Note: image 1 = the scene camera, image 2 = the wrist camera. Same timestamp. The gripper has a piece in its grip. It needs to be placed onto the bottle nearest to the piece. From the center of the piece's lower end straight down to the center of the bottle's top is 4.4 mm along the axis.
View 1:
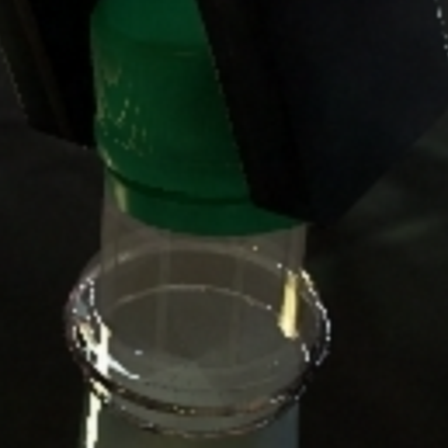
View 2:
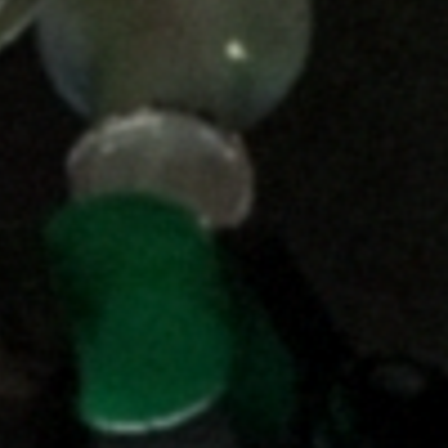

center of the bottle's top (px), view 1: (205, 189)
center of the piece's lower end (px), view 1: (238, 175)
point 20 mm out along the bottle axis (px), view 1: (217, 14)
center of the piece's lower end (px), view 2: (118, 264)
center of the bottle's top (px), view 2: (153, 252)
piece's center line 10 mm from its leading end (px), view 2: (129, 315)
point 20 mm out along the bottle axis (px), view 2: (146, 350)
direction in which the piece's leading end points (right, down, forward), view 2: [-0.02, -0.55, 0.83]
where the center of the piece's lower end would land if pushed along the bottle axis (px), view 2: (120, 244)
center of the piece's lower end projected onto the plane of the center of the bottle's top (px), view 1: (235, 213)

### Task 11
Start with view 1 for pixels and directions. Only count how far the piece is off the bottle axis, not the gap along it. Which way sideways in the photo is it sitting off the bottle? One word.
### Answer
right

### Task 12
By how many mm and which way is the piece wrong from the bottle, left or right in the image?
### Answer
3.1 mm right

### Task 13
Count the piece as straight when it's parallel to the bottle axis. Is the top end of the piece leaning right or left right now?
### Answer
Left

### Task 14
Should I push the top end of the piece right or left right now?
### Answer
Right

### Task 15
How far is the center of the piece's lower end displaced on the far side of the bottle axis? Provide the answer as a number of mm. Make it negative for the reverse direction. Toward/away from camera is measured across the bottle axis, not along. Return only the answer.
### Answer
-3.4

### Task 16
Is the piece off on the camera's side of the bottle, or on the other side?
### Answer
the camera's side

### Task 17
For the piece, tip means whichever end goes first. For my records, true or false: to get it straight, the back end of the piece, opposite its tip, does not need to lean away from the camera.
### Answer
True

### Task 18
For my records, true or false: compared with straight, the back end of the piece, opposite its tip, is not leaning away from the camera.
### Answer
False

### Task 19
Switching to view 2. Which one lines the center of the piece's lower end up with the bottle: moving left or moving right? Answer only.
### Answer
right

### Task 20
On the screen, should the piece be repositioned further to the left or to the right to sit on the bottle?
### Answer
It should be repositioned further to the right.
